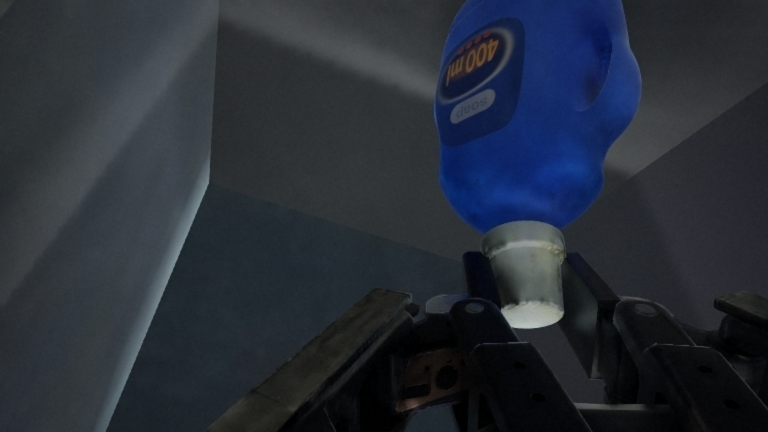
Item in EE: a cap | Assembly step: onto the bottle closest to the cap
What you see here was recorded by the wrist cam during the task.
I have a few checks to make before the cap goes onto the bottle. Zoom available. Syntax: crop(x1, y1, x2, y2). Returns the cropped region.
crop(440, 200, 580, 340)
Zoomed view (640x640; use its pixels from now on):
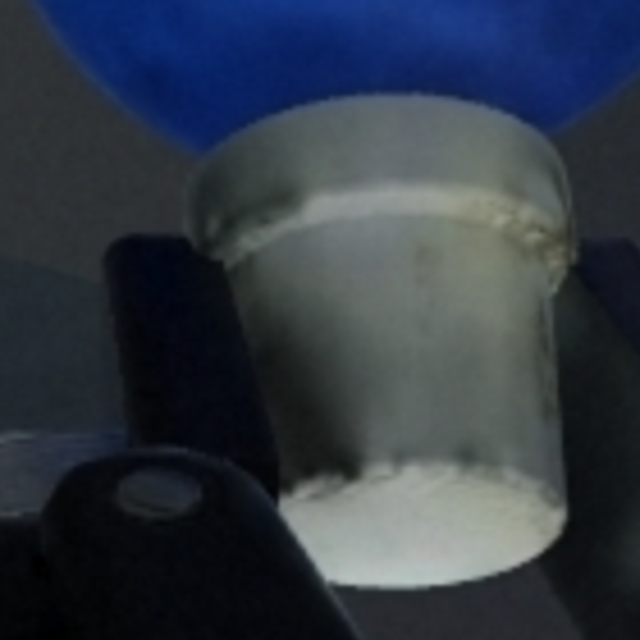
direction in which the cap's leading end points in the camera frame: [0.05, -0.83, 0.55]
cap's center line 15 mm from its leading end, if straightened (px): [363, 393]
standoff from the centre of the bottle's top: 4 mm
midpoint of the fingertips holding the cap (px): [362, 372]
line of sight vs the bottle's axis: 60°
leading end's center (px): [370, 191]
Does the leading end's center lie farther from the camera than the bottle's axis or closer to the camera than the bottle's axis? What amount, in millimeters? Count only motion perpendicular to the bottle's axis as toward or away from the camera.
0 mm
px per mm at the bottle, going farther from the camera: 7.3
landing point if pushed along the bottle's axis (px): [371, 144]
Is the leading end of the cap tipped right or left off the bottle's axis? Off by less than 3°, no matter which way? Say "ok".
left
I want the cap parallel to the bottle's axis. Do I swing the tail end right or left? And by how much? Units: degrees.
7° left
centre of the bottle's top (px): [374, 143]
